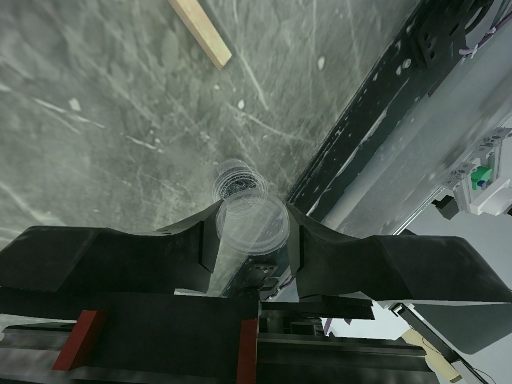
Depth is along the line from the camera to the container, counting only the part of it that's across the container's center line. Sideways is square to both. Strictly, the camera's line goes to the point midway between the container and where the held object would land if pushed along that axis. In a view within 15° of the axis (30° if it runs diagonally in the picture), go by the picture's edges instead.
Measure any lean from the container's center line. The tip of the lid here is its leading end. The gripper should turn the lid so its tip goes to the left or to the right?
So the tip goes to the left.

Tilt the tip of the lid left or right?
Left

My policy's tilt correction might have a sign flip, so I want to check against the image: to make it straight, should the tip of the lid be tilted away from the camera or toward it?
The tip should be tilted toward the camera.

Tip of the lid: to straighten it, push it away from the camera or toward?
Toward

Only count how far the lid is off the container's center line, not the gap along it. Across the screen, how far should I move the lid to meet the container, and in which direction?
2 mm to the right

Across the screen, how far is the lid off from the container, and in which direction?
2 mm to the left
